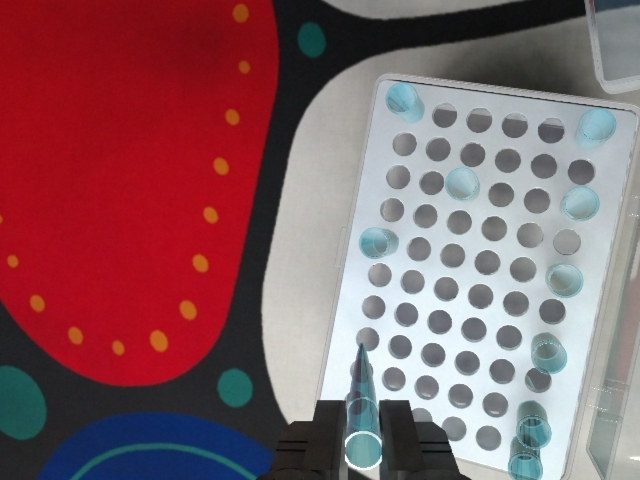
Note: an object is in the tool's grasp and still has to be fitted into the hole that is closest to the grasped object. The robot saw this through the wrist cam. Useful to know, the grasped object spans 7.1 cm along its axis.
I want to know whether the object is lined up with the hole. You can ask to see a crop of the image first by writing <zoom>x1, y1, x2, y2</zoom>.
<zoom>300, 300, 400, 400</zoom>
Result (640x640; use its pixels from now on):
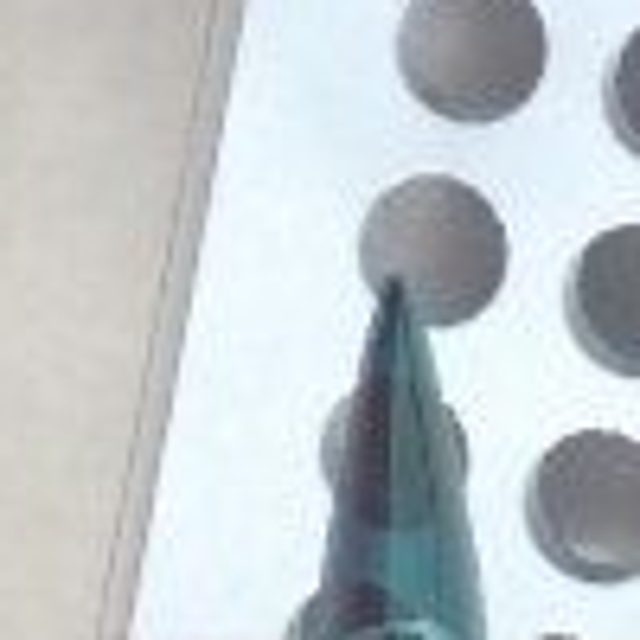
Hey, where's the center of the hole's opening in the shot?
(432, 250)
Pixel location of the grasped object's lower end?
(396, 286)
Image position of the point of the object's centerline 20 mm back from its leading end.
(398, 427)
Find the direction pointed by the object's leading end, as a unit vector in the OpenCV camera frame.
[0.06, -0.16, 0.99]
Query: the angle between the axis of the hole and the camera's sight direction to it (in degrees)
15.1
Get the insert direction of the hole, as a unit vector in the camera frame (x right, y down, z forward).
[0.27, -0.02, 0.96]
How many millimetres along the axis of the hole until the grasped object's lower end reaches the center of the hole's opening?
0.9 mm
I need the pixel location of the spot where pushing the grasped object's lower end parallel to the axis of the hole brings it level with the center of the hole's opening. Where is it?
(400, 283)
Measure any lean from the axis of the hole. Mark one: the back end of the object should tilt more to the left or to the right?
left
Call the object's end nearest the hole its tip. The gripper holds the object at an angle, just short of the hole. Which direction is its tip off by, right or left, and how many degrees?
Left, 12.4 degrees
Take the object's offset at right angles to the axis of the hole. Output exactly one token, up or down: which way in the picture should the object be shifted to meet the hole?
up
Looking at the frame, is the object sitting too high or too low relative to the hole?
Too low
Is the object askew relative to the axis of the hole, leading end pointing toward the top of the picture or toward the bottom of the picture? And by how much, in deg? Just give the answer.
8.3° up
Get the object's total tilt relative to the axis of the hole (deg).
15.0
